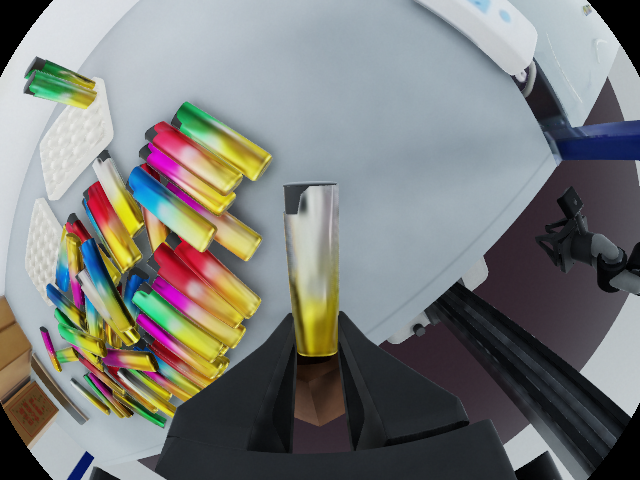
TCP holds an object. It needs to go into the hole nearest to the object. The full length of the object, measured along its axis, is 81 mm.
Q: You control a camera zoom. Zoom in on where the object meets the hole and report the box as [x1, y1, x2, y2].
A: [190, 160, 410, 380]
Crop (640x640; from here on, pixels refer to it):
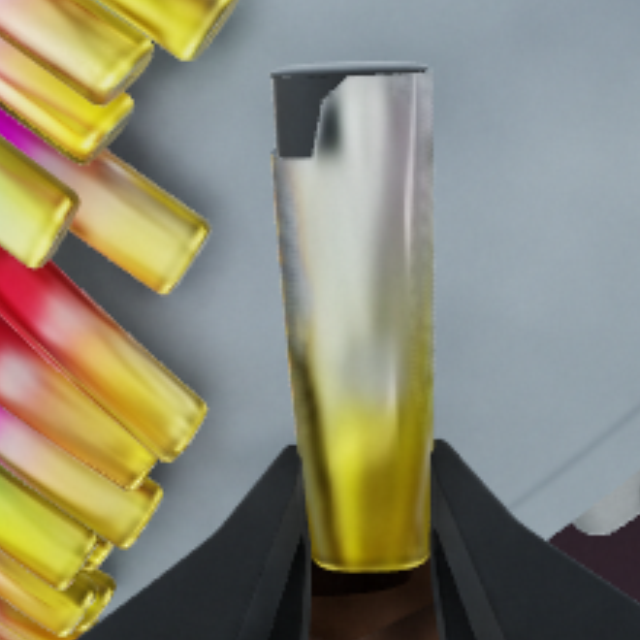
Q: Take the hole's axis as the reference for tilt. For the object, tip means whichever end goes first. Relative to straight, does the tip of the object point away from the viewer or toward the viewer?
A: away
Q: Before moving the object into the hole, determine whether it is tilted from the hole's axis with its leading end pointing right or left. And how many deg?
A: Left, 5.1°
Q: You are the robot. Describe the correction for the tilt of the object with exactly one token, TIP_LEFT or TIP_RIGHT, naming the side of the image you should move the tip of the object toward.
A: TIP_RIGHT
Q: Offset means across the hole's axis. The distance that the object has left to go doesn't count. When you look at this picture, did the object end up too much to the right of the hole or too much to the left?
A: right
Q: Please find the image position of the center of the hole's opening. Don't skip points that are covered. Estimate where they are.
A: x=348, y=573
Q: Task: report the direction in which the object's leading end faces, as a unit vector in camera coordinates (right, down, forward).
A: [0.03, 0.95, 0.32]
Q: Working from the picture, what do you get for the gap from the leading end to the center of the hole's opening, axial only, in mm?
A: 3 mm
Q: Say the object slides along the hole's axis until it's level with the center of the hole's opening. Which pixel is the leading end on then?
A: x=373, y=569
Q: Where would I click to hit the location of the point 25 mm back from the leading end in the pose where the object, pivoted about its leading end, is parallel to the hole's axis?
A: x=348, y=430
